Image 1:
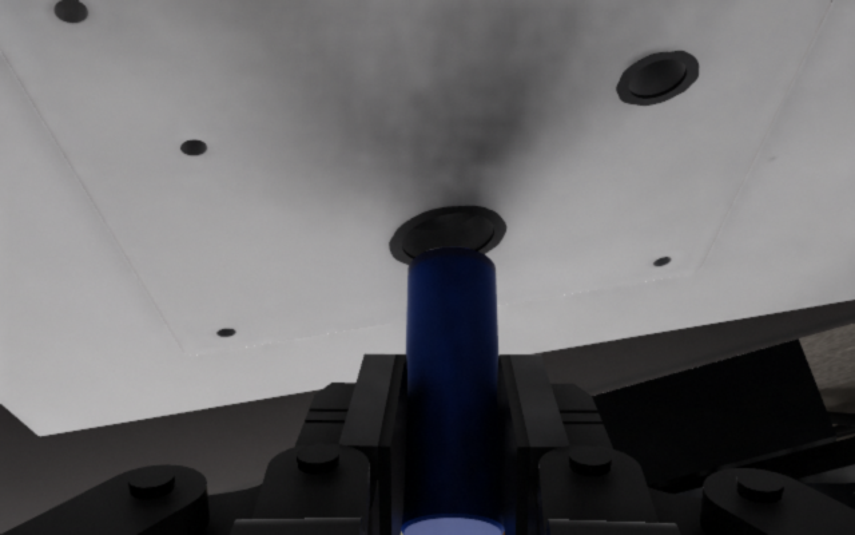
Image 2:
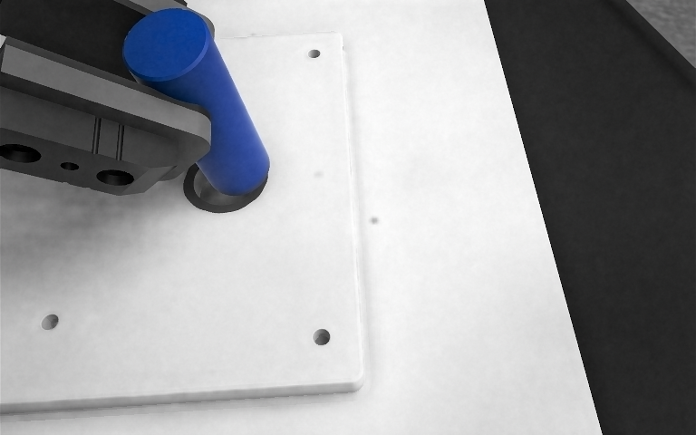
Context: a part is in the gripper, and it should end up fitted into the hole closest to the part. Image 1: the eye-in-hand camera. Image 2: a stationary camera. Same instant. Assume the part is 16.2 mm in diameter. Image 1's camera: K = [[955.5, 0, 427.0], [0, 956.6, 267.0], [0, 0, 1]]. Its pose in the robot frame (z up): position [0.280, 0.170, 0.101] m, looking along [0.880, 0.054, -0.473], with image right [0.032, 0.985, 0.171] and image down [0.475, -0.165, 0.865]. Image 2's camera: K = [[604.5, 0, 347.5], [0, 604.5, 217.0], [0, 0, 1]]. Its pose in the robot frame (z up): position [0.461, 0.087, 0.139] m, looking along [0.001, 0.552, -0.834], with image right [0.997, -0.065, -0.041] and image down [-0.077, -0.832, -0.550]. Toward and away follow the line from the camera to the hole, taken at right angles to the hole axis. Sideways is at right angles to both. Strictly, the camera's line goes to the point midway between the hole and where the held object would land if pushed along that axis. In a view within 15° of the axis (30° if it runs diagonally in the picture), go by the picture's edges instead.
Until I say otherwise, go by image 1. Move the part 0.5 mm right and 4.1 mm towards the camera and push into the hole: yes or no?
No. Tilt the part's tail end 10 degrees right and 5 degrees away from the camera, pivoting on its leading end. Then make that move, and guide it straight in.
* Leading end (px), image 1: (451,269)
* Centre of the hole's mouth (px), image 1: (448,238)
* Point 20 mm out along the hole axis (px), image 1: (469,337)
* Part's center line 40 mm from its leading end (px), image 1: (452,478)
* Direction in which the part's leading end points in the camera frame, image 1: [0.01, -0.84, 0.54]
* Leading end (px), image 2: (238,167)
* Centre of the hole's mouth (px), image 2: (226,178)
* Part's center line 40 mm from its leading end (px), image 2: (182,72)
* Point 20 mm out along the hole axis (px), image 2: (207,126)
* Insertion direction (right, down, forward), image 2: [0.04, 0.55, 0.83]
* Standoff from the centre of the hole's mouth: 4.1 mm
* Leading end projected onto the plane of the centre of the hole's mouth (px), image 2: (242,177)
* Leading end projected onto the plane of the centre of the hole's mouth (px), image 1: (447,250)
